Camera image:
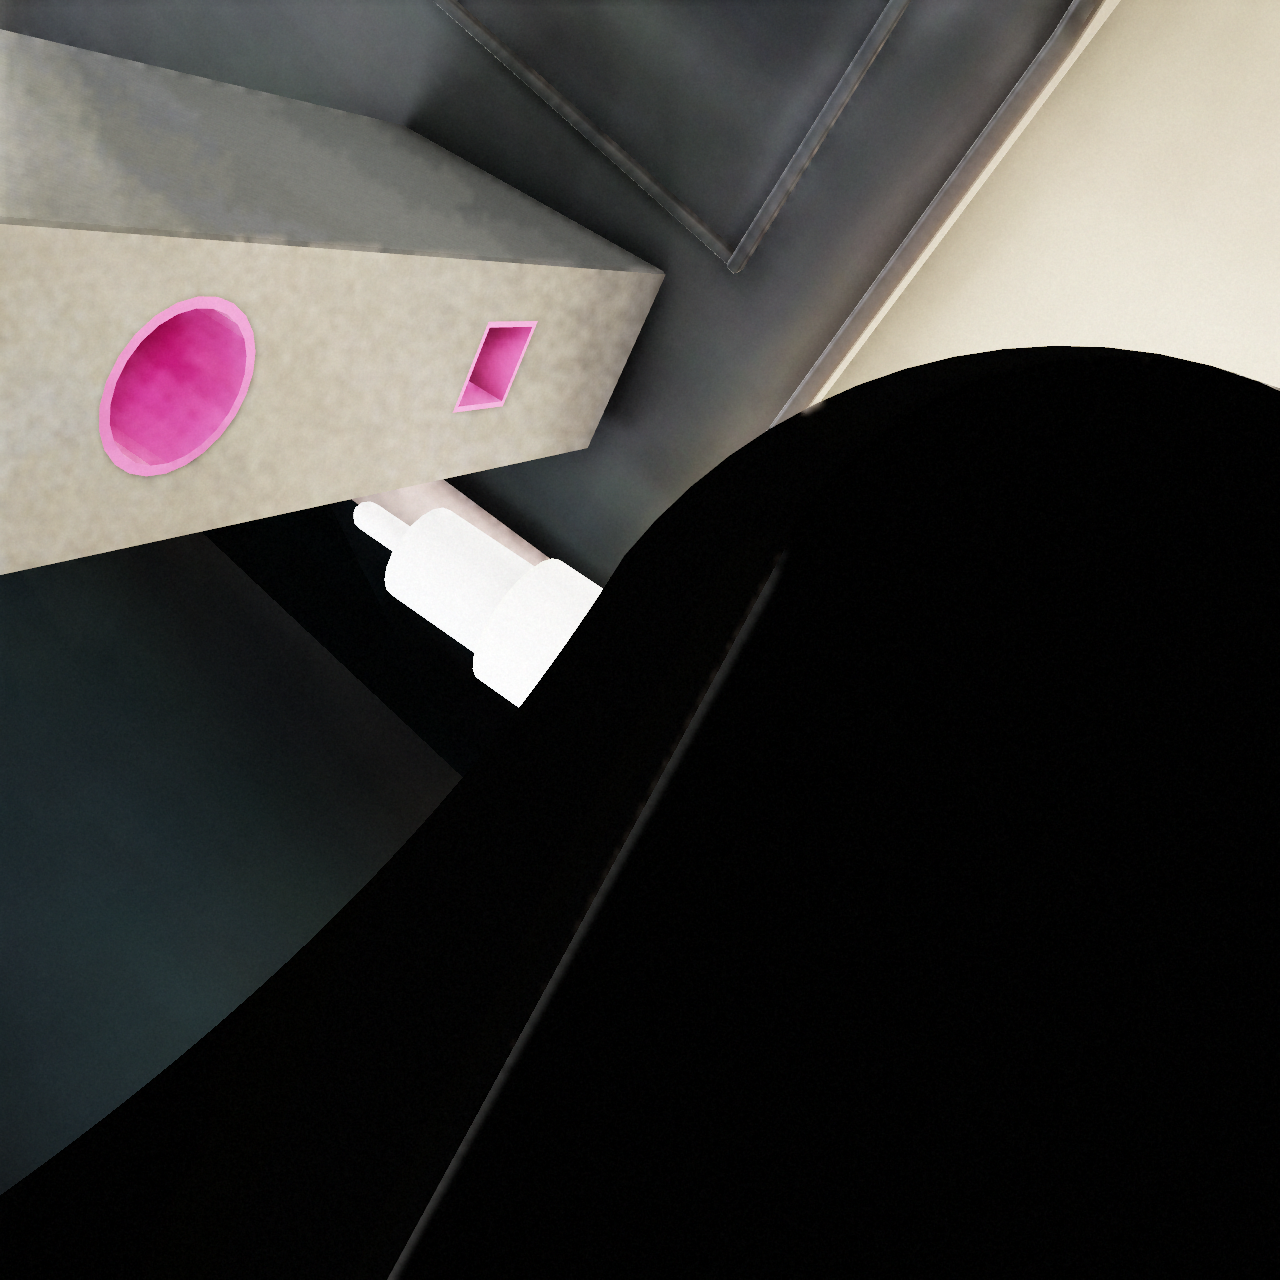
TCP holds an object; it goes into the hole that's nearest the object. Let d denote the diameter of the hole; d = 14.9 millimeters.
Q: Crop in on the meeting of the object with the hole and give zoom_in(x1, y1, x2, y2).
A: zoom_in(0, 180, 750, 930)
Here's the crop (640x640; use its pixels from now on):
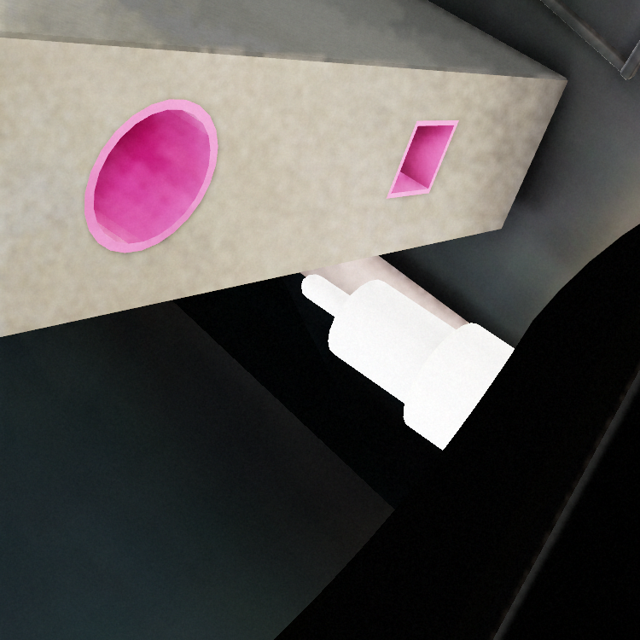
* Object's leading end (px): (304, 280)
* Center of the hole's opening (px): (154, 178)
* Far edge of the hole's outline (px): (192, 203)
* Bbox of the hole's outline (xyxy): [93, 109, 210, 243]
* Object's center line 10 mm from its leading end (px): (380, 332)
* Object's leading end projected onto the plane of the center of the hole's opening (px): (176, 195)
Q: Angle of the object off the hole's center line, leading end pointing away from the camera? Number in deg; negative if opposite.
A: +1.8
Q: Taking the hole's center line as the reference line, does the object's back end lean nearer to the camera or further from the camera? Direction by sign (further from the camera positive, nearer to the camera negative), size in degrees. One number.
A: -1.8
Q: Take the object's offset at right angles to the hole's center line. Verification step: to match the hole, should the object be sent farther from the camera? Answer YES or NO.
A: NO
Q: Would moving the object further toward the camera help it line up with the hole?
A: Yes
